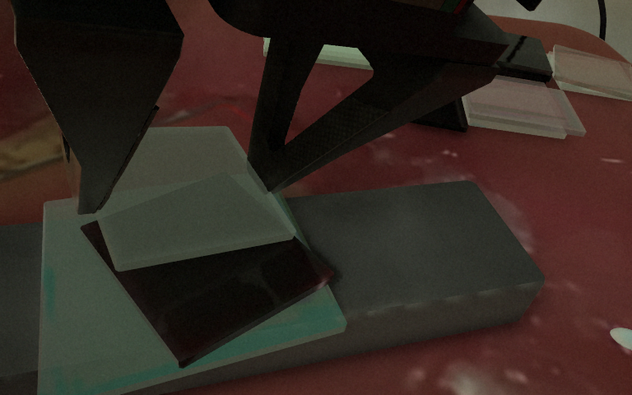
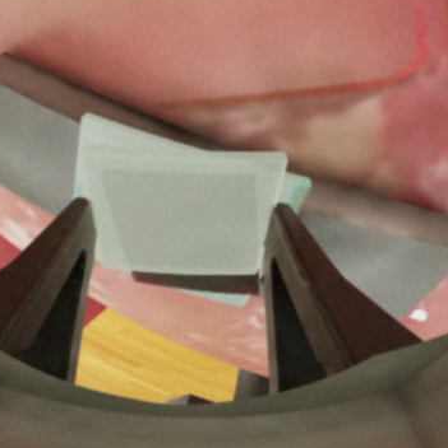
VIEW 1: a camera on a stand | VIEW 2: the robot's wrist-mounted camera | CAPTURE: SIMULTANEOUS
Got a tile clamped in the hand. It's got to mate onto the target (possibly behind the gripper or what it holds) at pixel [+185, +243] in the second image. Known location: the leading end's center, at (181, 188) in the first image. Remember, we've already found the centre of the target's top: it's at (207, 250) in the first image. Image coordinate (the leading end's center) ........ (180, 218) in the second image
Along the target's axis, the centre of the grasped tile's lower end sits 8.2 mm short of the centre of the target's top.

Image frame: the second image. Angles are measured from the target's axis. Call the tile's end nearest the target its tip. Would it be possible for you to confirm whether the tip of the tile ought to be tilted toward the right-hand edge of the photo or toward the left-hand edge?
It ought to be tilted toward the right-hand edge.
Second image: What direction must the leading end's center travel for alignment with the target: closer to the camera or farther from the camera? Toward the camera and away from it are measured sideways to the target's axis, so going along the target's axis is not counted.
Farther
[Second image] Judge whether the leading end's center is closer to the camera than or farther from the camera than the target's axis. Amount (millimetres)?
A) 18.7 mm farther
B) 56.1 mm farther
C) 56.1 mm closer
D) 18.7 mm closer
D
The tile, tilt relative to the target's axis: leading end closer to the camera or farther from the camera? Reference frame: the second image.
Closer
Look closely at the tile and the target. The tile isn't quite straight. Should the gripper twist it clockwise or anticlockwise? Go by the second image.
anticlockwise
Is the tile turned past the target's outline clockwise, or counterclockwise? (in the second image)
clockwise
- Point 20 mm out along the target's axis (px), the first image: (207, 198)
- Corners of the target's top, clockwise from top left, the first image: (78, 226), (225, 169), (336, 273), (181, 370)
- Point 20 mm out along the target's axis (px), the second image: (169, 287)
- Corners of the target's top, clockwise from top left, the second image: (99, 172), (257, 178), (260, 295), (133, 284)
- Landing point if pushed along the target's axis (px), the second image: (187, 201)
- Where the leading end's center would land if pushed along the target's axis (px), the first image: (182, 208)
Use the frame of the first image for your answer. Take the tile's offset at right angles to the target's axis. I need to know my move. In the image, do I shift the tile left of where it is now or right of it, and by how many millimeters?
Right of it, 6.7 mm
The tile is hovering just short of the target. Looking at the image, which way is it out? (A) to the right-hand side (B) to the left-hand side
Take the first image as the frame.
B
